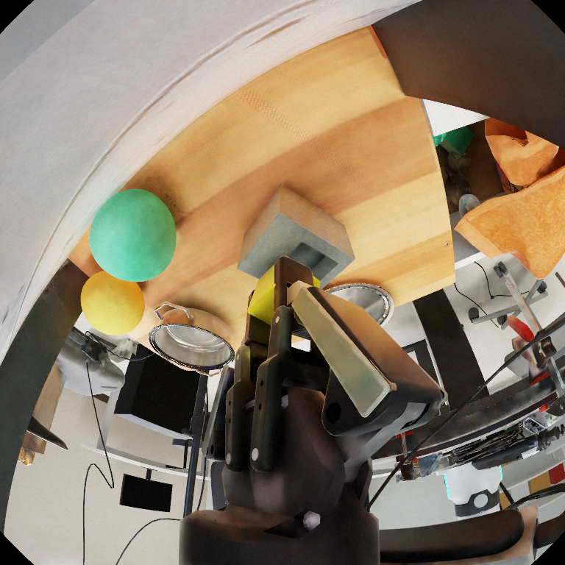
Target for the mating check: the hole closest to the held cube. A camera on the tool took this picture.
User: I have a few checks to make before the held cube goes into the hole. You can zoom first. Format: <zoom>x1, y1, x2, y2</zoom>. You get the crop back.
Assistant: <zoom>220, 170, 410, 360</zoom>
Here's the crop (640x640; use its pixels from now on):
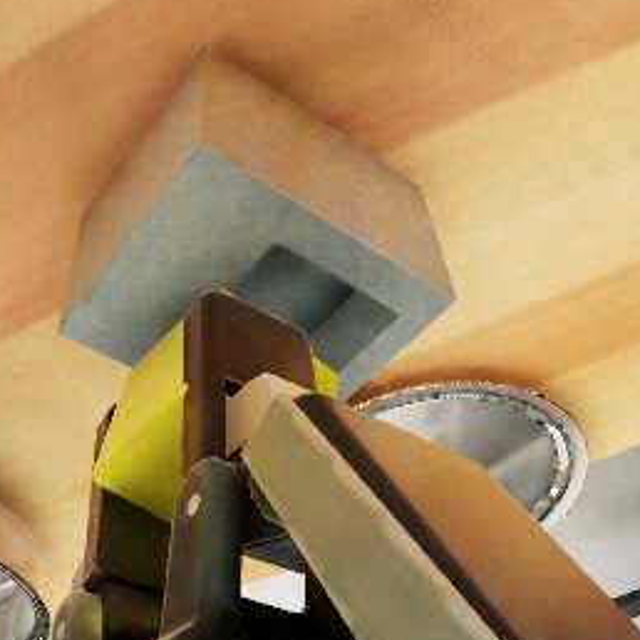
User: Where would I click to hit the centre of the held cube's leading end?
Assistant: [231, 373]
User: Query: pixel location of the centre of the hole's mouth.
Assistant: [290, 329]
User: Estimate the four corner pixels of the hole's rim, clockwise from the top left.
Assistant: [275, 241], [400, 314], [303, 404], [182, 344]
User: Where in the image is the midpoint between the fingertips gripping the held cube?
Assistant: [205, 381]
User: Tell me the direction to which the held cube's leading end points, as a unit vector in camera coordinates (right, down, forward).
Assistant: [0.16, -0.63, 0.76]
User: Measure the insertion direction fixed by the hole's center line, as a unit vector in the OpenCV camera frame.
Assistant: [0.00, -0.71, 0.71]
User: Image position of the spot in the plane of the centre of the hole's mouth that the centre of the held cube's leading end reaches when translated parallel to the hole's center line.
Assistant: [230, 343]
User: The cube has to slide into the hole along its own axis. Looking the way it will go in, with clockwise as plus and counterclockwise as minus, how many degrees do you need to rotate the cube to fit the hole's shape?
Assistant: -3.2°
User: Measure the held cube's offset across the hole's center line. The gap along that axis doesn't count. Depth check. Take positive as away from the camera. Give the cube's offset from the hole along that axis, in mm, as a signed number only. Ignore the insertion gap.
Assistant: +2.8
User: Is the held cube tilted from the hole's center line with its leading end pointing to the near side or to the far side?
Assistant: Far side
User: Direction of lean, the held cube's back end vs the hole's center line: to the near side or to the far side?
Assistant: Near side
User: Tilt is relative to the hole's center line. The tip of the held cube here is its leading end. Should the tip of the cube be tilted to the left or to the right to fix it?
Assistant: The tip should be tilted to the left.
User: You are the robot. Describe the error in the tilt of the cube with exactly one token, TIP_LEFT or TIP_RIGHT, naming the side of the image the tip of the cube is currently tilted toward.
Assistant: TIP_RIGHT
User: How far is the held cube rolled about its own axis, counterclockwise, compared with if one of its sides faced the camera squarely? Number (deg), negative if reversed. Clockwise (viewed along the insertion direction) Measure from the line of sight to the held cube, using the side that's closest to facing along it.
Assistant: -28.7
